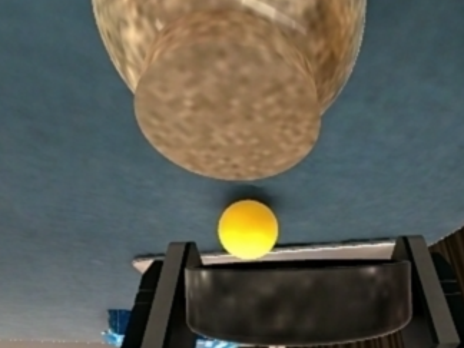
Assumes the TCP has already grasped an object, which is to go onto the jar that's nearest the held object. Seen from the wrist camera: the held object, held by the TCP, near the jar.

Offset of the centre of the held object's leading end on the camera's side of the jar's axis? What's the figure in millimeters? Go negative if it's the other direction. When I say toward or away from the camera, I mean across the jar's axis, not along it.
-15.5
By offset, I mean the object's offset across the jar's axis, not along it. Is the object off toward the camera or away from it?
away
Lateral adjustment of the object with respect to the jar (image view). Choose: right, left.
Left
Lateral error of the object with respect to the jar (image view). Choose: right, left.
Right
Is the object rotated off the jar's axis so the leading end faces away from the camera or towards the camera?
towards
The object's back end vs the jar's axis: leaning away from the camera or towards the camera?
away
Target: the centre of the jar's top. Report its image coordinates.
(231, 126)
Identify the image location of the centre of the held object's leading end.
(298, 262)
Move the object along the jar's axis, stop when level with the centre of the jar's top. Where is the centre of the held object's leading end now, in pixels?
(292, 161)
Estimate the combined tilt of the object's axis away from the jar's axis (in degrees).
25°
